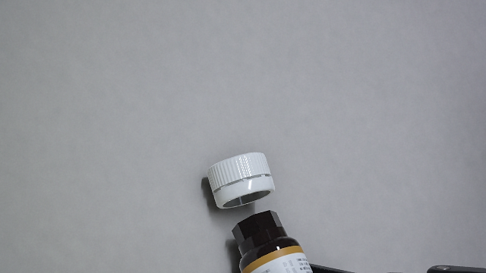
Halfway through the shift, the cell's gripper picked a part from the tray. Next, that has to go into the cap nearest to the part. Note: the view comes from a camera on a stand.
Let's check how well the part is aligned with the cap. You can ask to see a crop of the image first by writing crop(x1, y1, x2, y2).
crop(190, 143, 320, 273)
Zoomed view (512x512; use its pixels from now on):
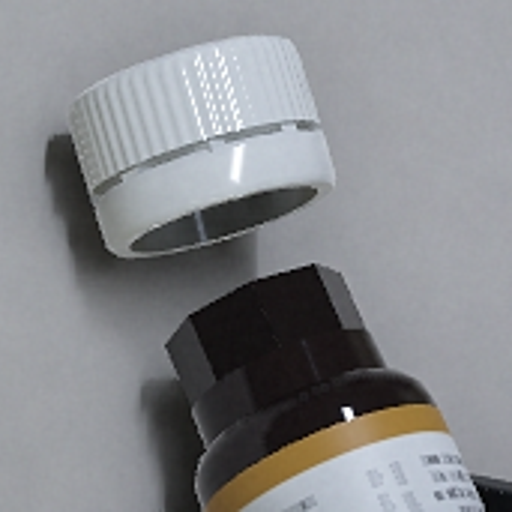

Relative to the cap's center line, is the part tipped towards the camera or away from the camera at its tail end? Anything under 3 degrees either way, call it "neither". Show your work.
If it were straight, the part would be seen about 81° from end-on
It's seen about 75° from end-on
Its tail end leans 81 - 75 = 6° towards the camera, so its leading end points away from the camera
=> towards

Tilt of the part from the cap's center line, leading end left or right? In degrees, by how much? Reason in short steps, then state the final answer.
Leading end at [252, 308]
10 mm back along its center line: [294, 402]
If it were straight, that would be at [283, 409]
The difference has a component of 12.2 px right
At about 10.71 px/mm, that's 12.2 / 10.71 = 1.1 mm
Its tail end leans asin(1.1 / 10) = 6° that way, so its leading end points left
=> left, 6 degrees

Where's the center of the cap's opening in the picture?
[223, 219]

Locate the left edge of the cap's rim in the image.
[128, 249]

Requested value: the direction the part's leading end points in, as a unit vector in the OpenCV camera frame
[-0.39, -0.87, 0.31]

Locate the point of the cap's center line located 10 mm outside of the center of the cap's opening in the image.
[254, 320]

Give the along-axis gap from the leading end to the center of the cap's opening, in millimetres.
8.9 mm

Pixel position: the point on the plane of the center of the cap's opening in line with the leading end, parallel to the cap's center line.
[224, 218]

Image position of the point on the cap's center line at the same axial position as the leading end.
[251, 309]
